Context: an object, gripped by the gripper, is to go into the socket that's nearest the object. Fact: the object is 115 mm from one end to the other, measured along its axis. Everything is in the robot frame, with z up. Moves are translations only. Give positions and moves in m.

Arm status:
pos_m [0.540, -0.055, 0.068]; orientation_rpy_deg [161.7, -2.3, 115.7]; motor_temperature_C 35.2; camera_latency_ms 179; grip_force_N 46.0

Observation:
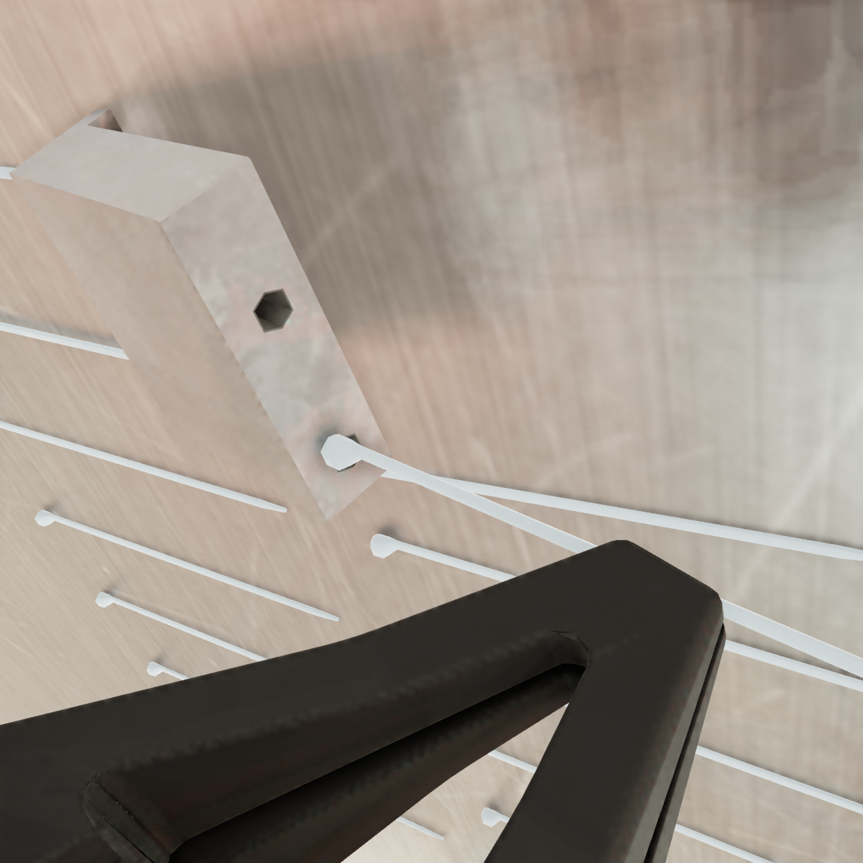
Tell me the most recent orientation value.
[161.7, -2.3, 115.7]

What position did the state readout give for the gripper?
[0.540, -0.055, 0.068]
